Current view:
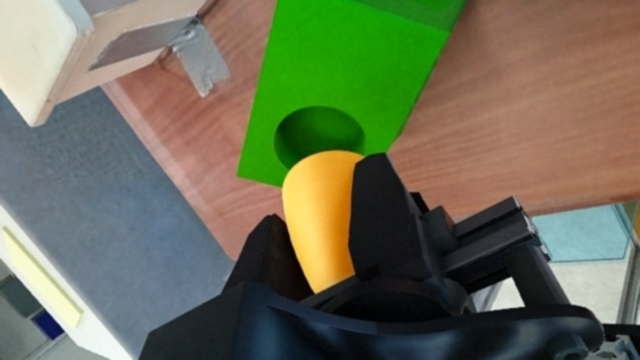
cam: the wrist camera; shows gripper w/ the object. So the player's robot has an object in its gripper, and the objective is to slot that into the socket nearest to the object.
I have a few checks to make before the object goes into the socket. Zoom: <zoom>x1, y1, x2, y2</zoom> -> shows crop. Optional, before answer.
<zoom>180, 20, 490, 330</zoom>
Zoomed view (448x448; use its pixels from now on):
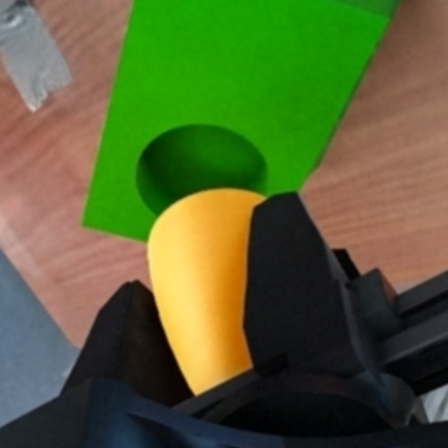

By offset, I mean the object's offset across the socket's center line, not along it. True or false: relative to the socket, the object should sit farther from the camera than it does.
True

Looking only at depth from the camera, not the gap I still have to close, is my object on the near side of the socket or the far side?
It's on the near side.

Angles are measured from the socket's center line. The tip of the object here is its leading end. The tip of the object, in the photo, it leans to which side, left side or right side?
left

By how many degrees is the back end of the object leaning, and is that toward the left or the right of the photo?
6°, toward the right.

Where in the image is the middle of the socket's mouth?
(202, 181)

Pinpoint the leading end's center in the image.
(222, 244)

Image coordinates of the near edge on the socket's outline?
(204, 123)

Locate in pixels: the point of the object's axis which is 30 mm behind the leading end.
(234, 347)

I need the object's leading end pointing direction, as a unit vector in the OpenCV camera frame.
[-0.06, -0.67, 0.74]

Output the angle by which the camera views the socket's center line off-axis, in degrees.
37°

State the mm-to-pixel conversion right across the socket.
3.7

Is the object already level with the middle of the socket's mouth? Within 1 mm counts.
No

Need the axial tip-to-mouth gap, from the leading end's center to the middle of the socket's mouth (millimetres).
27.6 mm

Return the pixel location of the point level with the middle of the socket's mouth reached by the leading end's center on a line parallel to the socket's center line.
(224, 174)

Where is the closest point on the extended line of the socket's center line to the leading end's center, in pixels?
(197, 251)

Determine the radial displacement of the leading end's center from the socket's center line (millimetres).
6.4 mm
